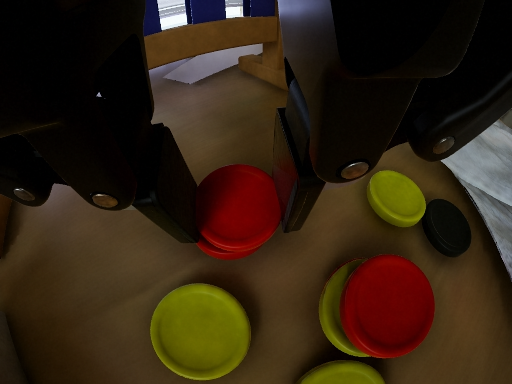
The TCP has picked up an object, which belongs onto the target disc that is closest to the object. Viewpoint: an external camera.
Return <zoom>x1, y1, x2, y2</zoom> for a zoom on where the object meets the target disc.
<zoom>130, 100, 340, 310</zoom>
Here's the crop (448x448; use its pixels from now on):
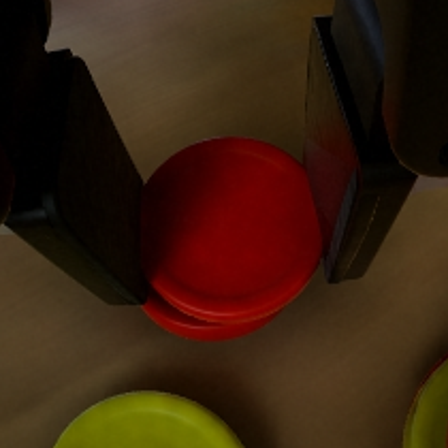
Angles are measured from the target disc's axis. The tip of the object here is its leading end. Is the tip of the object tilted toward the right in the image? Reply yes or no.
yes
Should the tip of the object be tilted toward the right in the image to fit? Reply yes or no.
no
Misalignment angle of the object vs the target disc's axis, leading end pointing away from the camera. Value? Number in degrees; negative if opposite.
16
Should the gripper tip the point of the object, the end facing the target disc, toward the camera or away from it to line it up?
Toward the camera
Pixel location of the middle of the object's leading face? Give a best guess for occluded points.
[230, 231]
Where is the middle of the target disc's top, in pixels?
[211, 247]
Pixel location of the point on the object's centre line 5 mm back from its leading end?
[227, 220]
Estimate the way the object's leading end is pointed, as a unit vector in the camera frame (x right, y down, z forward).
[0.01, 0.42, 0.91]
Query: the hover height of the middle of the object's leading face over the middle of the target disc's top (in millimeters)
4.2
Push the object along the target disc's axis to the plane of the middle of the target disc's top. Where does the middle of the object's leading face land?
[232, 245]
